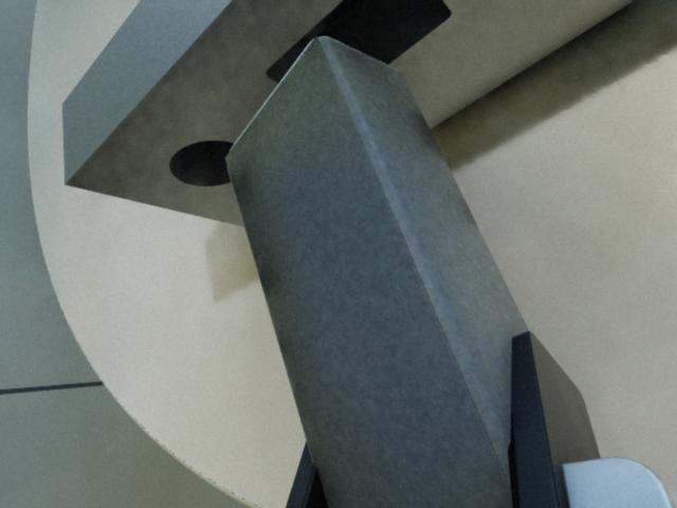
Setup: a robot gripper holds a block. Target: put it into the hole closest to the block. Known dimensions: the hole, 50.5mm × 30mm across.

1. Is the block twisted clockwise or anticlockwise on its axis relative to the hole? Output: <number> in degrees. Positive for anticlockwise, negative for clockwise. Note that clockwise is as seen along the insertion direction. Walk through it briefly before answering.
Across its leading end, its midline runs from (265, 158) to (358, 48)
Matched to the hole, that would run from (255, 155) to (367, 54)
So it's rolled about 10° anticlockwise
Final answer: 10
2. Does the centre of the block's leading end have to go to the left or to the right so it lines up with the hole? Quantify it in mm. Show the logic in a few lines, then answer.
Leading end at (306, 109), hole at (356, 44)
Gap along the axis ≈ 16.9 mm
Pushed straight in, it lands at (294, 64)
Its miss has a component of 65.3 px to the left
Scale that way ≈ 3.39 px/mm
Offset = 65.3 / 3.39 = 19.3 mm
Final answer: Right, 19.3 mm
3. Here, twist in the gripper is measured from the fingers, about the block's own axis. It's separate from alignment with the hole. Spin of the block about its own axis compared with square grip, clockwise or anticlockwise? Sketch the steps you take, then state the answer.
Across its leading end, its midline runs from (265, 158) to (358, 48)
Square in the fingers, that would run from (255, 155) to (367, 54)
So it's rolled about 9° anticlockwise
Final answer: Anticlockwise
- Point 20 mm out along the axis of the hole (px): (374, 98)
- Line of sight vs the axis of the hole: 47 degrees
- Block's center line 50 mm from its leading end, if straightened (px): (349, 271)
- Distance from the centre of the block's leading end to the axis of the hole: 19.3 mm
